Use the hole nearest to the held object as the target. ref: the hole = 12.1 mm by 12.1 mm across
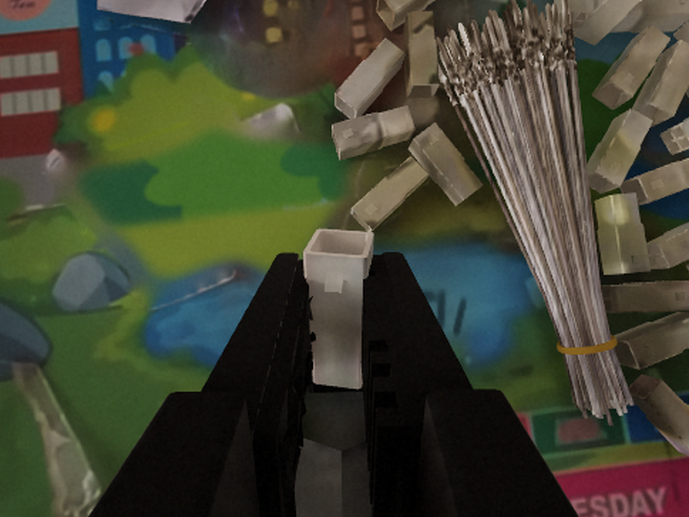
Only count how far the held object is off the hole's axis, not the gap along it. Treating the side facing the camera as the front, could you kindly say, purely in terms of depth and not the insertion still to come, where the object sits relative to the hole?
In front of it

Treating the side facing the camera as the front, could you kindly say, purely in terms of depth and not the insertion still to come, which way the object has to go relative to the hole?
Toward the back

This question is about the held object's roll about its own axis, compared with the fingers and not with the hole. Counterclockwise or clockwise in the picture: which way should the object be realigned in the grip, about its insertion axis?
counterclockwise

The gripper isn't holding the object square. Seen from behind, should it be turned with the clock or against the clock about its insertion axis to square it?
It should be turned against the clock.

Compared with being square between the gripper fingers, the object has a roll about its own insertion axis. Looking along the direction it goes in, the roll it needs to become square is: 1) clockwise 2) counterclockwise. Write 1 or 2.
2

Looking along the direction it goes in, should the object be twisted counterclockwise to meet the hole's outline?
Yes.

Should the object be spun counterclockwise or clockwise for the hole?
Counterclockwise

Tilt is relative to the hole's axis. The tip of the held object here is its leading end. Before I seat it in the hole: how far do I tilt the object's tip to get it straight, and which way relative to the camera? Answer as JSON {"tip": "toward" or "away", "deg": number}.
{"tip": "toward", "deg": 17}

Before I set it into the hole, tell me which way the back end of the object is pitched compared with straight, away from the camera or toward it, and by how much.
Toward the camera by 17°

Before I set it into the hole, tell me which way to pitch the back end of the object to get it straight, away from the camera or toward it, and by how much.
Away from the camera by 17°
